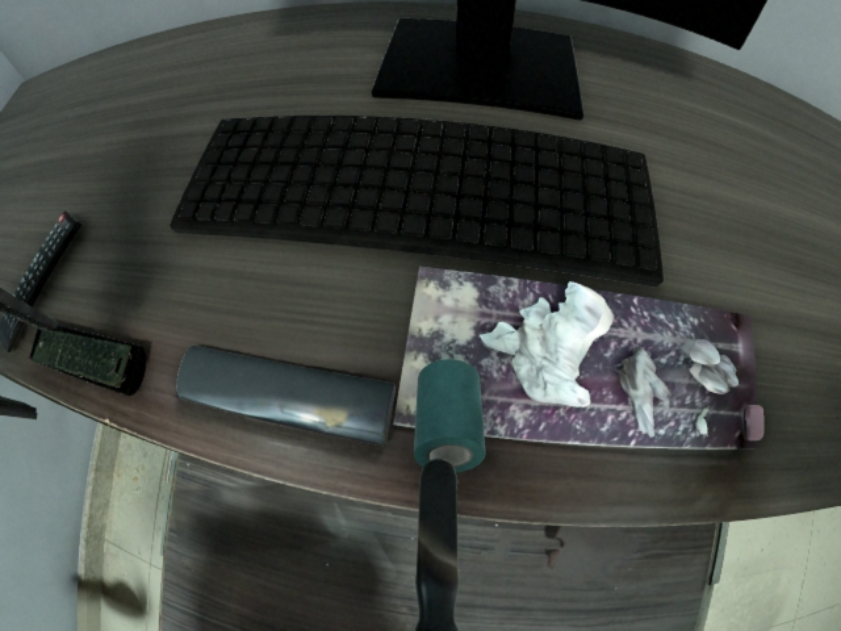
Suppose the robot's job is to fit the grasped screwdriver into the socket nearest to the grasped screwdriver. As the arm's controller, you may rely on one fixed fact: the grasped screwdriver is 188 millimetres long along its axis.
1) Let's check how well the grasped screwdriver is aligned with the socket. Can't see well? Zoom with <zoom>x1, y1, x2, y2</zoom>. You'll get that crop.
<zoom>370, 430, 550, 610</zoom>
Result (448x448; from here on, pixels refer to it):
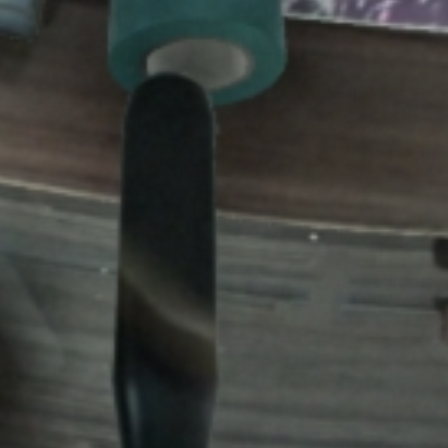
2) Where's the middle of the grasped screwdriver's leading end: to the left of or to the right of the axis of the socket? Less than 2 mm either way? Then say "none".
left
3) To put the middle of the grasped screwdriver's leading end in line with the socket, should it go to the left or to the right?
right
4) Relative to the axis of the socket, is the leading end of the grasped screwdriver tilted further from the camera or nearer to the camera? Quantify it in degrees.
nearer, 0.3 deg
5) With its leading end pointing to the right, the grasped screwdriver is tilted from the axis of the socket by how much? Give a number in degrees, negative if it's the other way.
0.0
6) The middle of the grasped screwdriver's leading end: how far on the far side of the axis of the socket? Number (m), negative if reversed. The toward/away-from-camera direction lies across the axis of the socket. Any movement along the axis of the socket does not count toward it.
-0.0005
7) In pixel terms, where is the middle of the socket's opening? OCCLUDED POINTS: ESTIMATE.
(197, 65)
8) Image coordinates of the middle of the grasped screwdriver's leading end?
(169, 77)
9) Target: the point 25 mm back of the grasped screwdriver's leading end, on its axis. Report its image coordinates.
(168, 188)
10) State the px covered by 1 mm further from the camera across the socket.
2.5
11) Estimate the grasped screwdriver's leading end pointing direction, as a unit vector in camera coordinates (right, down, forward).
[0.03, -0.64, 0.77]
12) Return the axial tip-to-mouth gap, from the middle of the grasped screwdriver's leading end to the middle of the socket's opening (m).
0.0032 m
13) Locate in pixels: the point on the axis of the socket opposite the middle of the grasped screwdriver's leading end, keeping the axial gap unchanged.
(197, 78)
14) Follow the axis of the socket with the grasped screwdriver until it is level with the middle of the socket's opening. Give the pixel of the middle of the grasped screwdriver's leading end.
(169, 64)
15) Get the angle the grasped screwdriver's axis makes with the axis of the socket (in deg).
0.3 deg
